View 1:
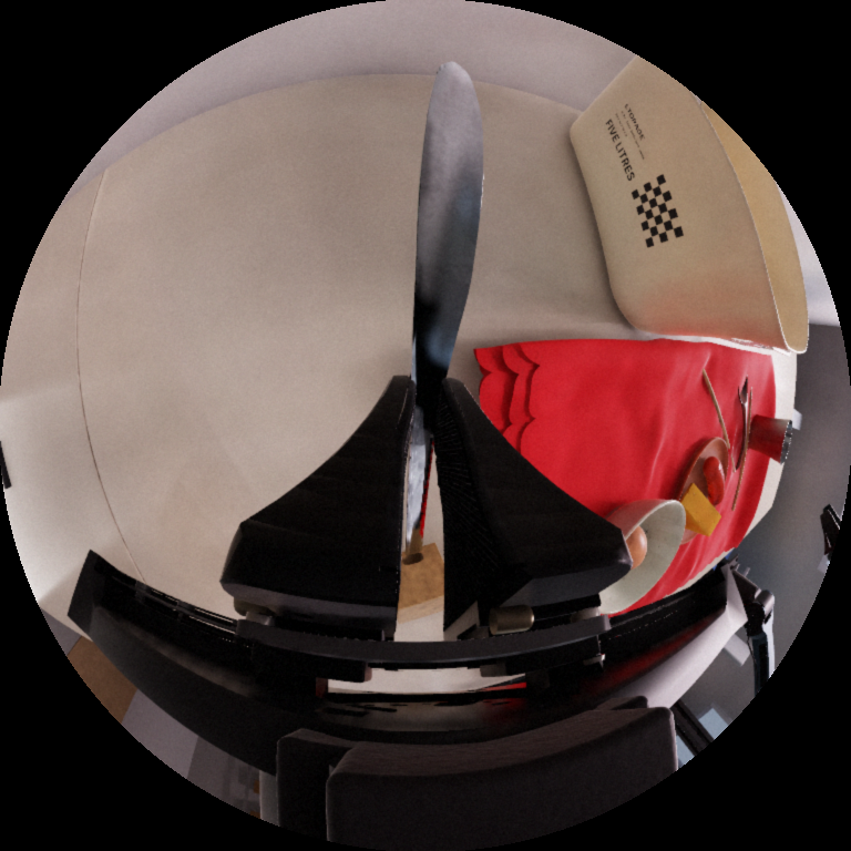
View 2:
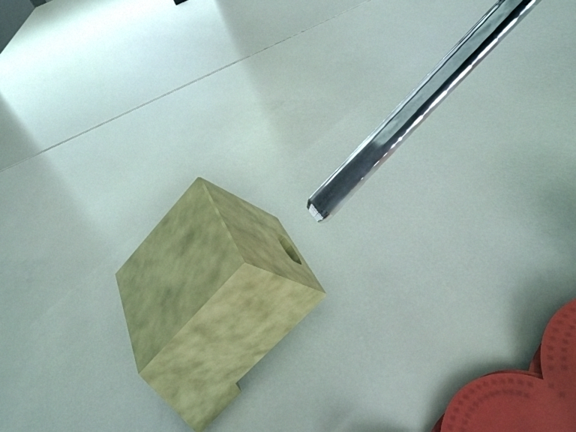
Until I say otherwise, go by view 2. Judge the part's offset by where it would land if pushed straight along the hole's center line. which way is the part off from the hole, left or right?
left
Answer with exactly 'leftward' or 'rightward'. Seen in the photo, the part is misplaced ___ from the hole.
leftward
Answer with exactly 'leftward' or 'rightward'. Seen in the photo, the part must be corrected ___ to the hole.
rightward
